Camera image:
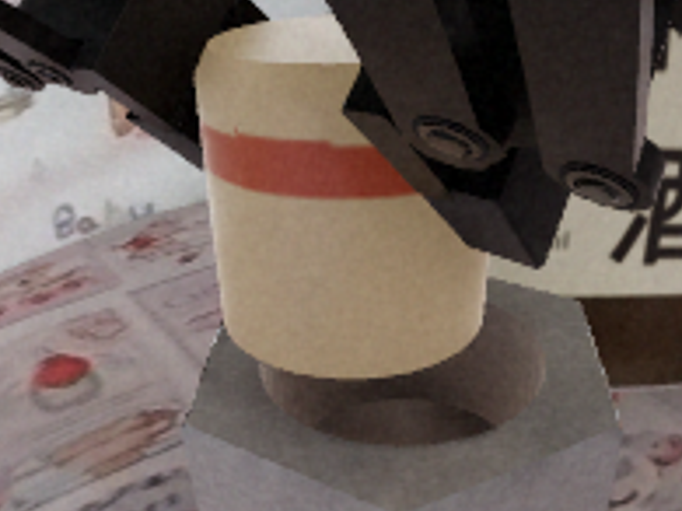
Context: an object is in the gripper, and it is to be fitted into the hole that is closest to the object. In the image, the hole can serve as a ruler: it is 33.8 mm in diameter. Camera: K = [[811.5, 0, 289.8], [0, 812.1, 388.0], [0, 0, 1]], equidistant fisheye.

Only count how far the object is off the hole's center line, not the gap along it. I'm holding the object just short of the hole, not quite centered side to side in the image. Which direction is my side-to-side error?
Leftward.
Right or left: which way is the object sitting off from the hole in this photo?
left
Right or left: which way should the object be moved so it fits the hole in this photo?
right
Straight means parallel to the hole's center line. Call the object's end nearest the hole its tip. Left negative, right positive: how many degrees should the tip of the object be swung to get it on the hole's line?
1.7°
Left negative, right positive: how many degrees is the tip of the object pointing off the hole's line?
-1.7°
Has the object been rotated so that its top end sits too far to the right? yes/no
yes
